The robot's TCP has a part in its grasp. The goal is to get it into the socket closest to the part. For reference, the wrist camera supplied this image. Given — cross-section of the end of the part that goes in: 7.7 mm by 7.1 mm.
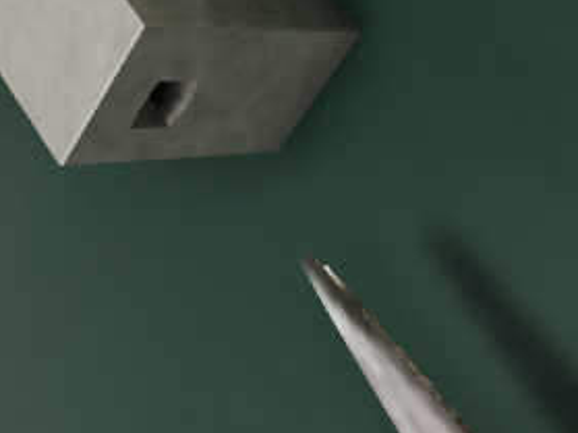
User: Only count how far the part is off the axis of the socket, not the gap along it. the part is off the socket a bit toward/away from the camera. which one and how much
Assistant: toward, 2.2 mm
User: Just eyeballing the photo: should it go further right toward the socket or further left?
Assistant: It should go further left.
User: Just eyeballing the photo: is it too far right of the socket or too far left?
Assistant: It's too far right.
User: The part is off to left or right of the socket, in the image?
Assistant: Right
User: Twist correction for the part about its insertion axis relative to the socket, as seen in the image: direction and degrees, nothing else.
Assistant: counterclockwise 28°
